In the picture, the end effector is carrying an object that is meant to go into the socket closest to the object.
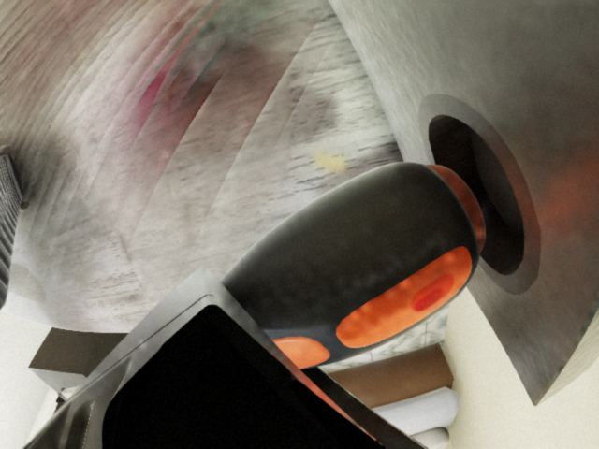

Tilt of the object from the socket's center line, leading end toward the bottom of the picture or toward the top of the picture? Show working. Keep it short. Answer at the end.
Leading end at (470, 198)
50 mm back along its center line: (265, 316)
If it were straight, that would be at (254, 298)
The difference has a component of 20.7 px toward the bottom of the picture
At about 4.52 px/mm, that's 20.7 / 4.52 = 4.6 mm
Its tail end leans asin(4.6 / 50) = 5° that way, so its leading end points toward the top of the picture
Answer: up
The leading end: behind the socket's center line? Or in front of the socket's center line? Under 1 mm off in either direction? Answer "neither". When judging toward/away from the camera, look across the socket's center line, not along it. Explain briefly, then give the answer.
Leading end at (470, 198), socket at (471, 196)
Gap along the axis ≈ 0.0 mm
Pushed straight in, it lands at (470, 198)
Its miss has a component of 1.1 px away from the viewer
Scale that way ≈ 1.74 px/mm
Offset = 1.1 / 1.74 = 0.6 mm
Answer: neither
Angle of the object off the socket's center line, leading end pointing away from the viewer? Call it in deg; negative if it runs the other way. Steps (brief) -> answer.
Leading end at (470, 198)
50 mm back along its center line: (265, 316)
If it were straight, that would be at (254, 298)
The difference has a component of 1.5 px away from the viewer
At about 2.03 px/mm, that's 1.5 / 2.03 = 0.7 mm
Its tail end leans asin(0.7 / 50) = 1° that way, so its leading end points toward the viewer
Answer: -1
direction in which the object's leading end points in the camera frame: [0.83, -0.51, -0.21]
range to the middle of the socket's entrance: 5.9 cm
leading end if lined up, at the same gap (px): (471, 196)
